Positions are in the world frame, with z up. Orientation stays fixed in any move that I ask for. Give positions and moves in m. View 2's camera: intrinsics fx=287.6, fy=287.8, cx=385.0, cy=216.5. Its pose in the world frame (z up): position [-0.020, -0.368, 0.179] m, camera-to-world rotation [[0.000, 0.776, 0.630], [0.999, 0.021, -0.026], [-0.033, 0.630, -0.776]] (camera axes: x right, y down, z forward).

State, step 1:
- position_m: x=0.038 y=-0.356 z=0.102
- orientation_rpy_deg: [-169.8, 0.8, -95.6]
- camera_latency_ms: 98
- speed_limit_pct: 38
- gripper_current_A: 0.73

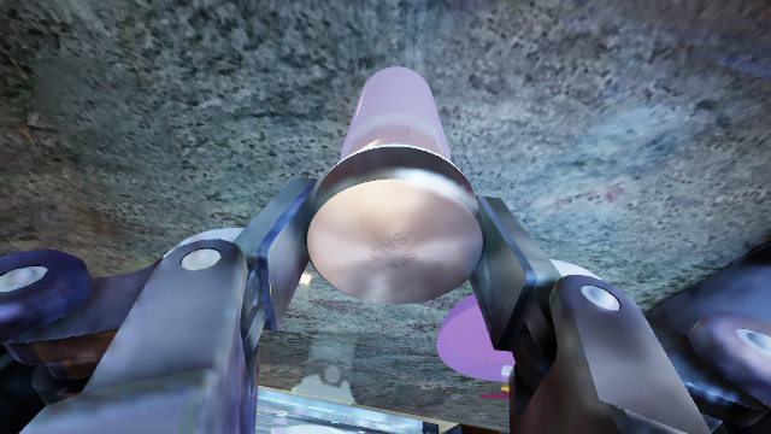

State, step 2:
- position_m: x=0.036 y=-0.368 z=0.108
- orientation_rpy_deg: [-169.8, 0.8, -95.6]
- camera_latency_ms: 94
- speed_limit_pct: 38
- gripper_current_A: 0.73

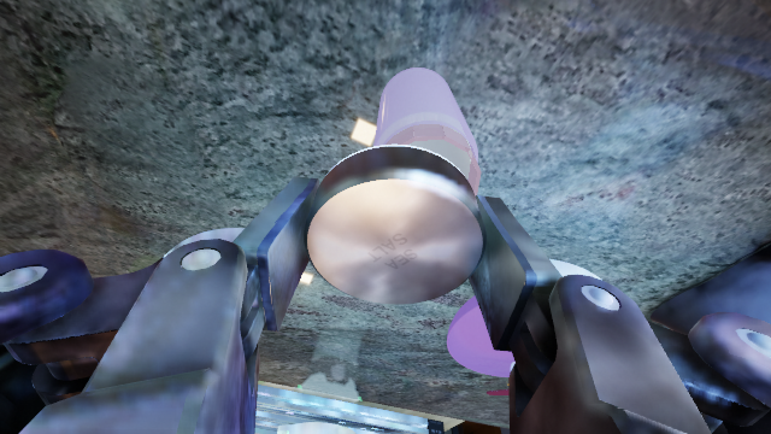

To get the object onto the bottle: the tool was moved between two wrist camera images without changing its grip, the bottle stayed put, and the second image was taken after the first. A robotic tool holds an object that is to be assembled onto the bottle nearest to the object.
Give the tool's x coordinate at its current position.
0.036
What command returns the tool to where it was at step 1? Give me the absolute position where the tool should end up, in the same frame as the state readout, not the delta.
x=0.038 y=-0.356 z=0.102
